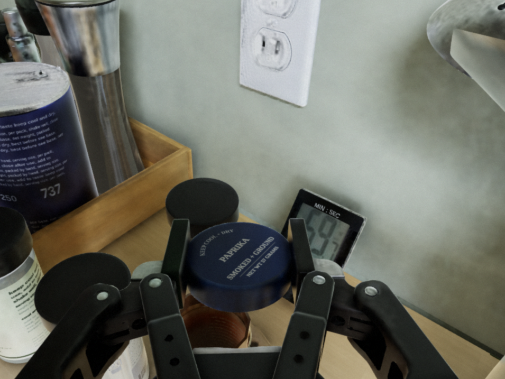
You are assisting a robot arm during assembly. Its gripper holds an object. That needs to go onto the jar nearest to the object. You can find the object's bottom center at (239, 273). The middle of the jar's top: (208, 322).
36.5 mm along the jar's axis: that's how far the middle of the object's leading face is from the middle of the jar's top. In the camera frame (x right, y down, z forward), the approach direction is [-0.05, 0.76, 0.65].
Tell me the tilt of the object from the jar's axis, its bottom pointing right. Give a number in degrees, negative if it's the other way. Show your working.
Bottom at (239, 273)
10 mm back along its center line: (238, 257)
If it were straight, that would be at (239, 259)
The difference has a component of 0.4 px left
At about 2.18 px/mm, that's 0.4 / 2.18 = 0.2 mm
Its upper end leans asin(0.2 / 10) = 1° that way, so its bottom points right
Answer: 1

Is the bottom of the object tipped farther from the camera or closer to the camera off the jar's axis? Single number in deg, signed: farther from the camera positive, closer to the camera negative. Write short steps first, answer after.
If it were straight, the object would be seen about 40° from end-on
It's seen about 49° from end-on
Its upper end leans 49 - 40 = 9° farther from the camera, so its bottom points closer to the camera
Answer: -9

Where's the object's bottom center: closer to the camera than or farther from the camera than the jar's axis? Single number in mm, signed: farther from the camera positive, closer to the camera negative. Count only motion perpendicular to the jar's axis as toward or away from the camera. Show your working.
Bottom at (239, 273), jar at (208, 322)
Gap along the axis ≈ 36.5 mm
Pushed straight on, it lands at (237, 318)
Its miss has a component of 2.7 px farther from the camera
Scale that way ≈ 1.65 px/mm
Offset = 2.7 / 1.65 = 1.6 mm
Answer: 1.6

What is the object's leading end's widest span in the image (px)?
106 px

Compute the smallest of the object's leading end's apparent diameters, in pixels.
70 px

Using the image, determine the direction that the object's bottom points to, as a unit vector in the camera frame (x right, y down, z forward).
[-0.02, 0.86, 0.51]

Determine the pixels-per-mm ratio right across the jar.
1.9

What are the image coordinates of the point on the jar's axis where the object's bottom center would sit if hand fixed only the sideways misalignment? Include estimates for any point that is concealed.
(206, 277)
